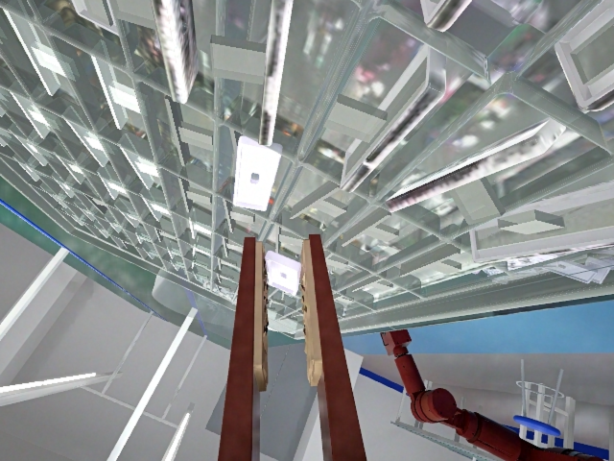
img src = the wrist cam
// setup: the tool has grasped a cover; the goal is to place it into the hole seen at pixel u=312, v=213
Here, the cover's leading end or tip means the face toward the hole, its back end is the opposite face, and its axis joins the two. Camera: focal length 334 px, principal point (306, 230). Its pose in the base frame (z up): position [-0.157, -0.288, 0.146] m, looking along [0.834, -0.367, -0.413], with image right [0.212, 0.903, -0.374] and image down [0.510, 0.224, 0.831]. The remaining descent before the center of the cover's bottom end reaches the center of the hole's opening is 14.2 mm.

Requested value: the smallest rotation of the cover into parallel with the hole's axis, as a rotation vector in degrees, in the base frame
[-1, -2, 0]
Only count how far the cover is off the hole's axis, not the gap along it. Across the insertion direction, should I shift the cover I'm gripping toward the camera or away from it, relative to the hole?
I should shift it toward the camera.
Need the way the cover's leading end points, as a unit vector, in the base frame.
[-0.03, 0.01, -1.00]
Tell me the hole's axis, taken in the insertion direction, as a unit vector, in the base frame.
[0.00, 0.00, -1.00]
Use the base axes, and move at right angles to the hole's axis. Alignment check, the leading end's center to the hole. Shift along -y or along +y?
+y
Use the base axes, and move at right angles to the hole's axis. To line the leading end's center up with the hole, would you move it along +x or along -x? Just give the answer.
-x
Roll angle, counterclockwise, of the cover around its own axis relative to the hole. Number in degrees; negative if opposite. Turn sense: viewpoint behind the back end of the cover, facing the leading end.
+12
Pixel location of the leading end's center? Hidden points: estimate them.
(285, 271)
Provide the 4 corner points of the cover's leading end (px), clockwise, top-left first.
(268, 248), (302, 263), (298, 289), (272, 278)
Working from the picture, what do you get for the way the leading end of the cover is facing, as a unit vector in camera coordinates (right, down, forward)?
[0.38, -0.84, 0.38]
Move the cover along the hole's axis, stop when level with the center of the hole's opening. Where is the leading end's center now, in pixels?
(299, 239)
